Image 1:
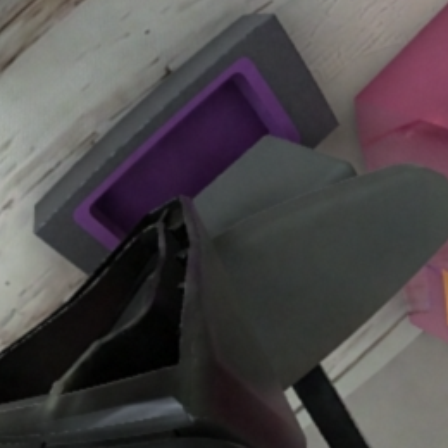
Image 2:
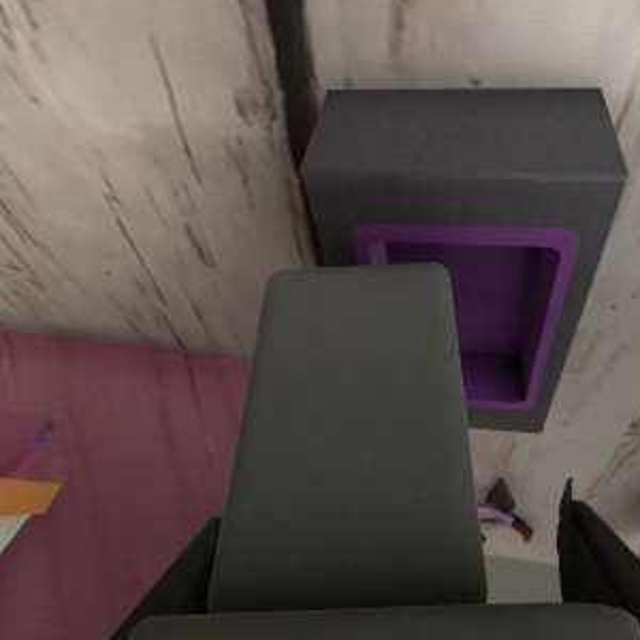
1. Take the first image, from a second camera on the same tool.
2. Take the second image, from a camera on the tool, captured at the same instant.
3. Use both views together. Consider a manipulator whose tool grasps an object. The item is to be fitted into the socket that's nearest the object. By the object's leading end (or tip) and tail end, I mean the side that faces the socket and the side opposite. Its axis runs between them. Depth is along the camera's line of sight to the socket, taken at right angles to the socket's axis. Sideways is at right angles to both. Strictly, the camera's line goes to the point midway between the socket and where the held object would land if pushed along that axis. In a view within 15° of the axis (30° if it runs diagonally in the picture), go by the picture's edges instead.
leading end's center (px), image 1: (223,225)
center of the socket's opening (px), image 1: (194,174)
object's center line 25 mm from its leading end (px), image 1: (249,251)
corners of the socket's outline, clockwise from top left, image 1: (85,210), (239,68), (291,144), (155,270)
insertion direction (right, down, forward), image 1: [-0.38, -0.41, 0.83]
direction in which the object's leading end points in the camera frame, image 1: [-0.31, -0.32, 0.90]
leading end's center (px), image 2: (371,347)
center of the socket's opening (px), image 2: (460,336)
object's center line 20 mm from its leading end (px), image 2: (370,436)
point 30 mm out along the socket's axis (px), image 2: (458,470)
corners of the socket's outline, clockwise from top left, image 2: (367,240), (563,247), (524,403), (394,394)
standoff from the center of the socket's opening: 6.7 mm
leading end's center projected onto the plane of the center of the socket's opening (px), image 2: (374,322)
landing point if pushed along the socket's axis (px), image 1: (217,218)
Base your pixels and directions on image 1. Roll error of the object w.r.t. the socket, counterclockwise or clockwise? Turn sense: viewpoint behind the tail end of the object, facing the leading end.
clockwise
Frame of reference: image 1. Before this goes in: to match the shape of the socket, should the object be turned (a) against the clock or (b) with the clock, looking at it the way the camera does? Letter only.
a
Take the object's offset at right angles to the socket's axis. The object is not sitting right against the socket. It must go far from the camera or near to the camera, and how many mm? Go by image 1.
Near to the camera, by 20.9 mm.
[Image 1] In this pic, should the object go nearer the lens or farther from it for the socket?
Nearer
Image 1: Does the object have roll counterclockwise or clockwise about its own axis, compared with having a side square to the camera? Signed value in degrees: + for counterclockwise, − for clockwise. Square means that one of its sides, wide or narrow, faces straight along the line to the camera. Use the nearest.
-3
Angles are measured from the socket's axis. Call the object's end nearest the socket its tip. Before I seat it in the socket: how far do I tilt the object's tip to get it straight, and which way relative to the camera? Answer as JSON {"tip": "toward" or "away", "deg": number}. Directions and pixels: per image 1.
{"tip": "toward", "deg": 7}
